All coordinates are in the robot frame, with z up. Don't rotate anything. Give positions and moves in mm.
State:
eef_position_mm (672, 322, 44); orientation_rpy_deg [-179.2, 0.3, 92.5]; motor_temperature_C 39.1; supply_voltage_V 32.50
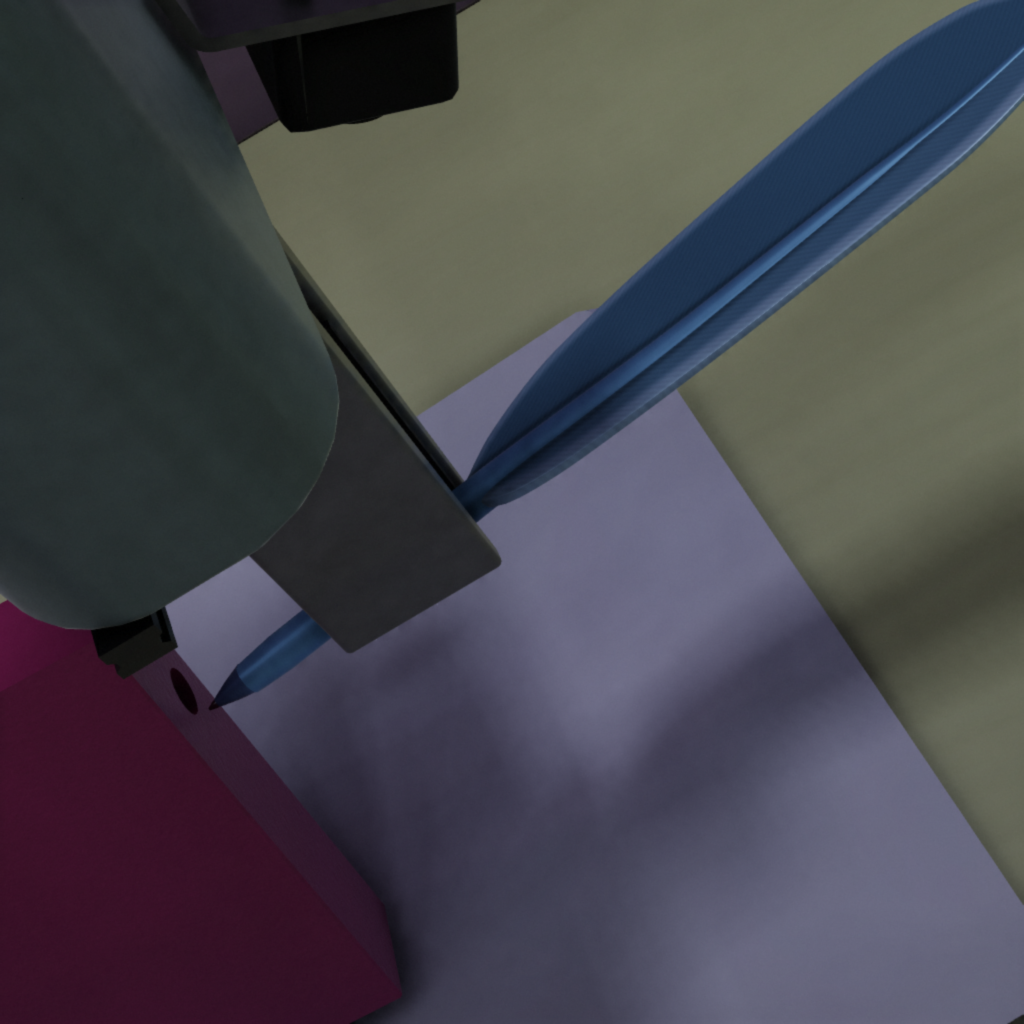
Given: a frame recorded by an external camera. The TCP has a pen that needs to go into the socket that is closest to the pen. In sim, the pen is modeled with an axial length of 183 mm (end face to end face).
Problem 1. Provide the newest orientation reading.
[-179.2, 0.3, 92.5]
